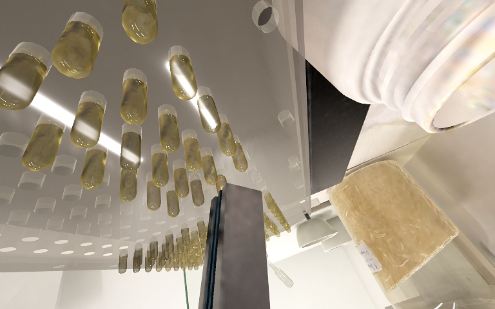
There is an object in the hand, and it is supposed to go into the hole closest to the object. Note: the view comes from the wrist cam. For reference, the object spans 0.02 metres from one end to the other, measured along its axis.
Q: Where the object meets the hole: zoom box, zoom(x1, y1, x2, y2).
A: zoom(170, 140, 270, 240)
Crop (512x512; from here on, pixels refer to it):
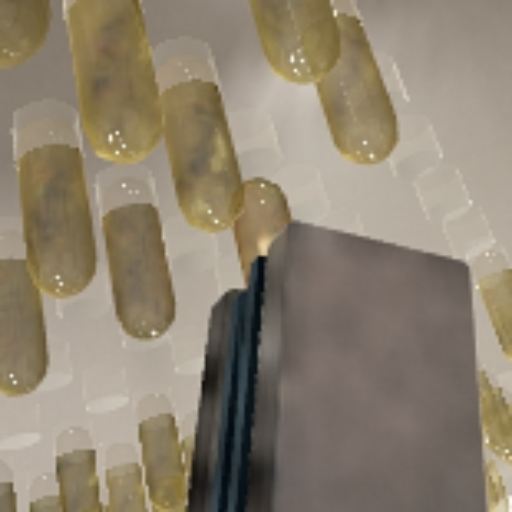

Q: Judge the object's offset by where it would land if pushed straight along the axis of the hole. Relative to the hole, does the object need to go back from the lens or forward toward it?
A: Back from the lens, 3.9 mm.

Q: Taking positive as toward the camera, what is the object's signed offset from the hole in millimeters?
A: +3.9 mm

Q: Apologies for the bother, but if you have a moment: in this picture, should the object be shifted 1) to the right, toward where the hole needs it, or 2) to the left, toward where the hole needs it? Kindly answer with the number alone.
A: 1

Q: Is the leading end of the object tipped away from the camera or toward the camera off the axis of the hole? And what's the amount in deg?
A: Toward, 5°
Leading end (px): (252, 181)
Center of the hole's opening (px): (254, 163)
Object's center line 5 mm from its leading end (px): (262, 224)
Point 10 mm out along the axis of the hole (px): (275, 242)
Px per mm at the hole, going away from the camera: 4.7

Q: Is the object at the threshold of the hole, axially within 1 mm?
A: No
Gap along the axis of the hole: 4.4 mm
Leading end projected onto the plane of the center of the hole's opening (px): (243, 147)
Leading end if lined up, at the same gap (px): (263, 197)
